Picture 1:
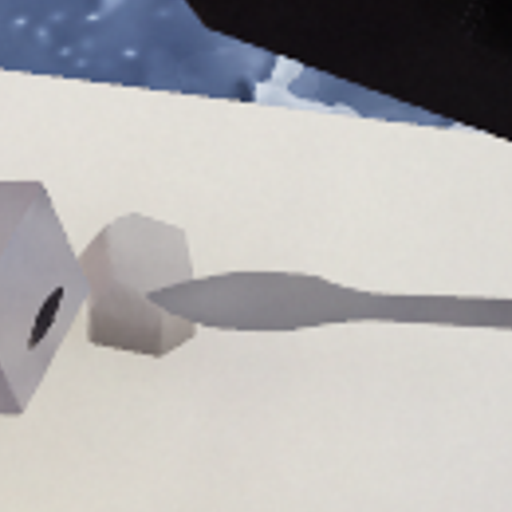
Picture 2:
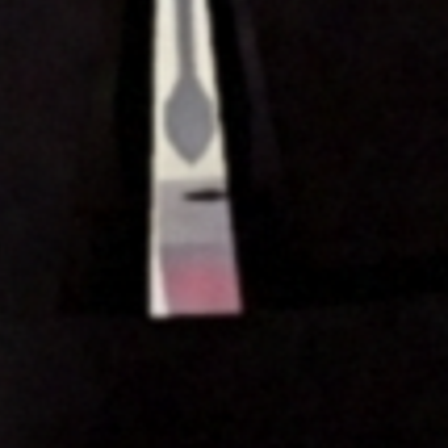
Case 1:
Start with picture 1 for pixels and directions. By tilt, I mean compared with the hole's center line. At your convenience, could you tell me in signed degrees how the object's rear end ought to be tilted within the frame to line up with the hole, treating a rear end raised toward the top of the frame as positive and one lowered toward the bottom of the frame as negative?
+4°
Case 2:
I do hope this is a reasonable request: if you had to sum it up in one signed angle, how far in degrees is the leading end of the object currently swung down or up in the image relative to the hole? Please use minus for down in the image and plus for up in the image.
+4°
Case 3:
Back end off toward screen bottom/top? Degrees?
Toward screen bottom, 4°
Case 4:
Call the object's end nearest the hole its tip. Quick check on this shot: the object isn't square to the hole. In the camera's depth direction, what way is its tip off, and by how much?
Toward the camera, 2°
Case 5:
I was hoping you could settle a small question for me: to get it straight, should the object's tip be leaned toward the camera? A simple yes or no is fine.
No
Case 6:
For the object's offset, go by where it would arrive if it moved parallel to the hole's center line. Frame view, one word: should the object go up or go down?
down
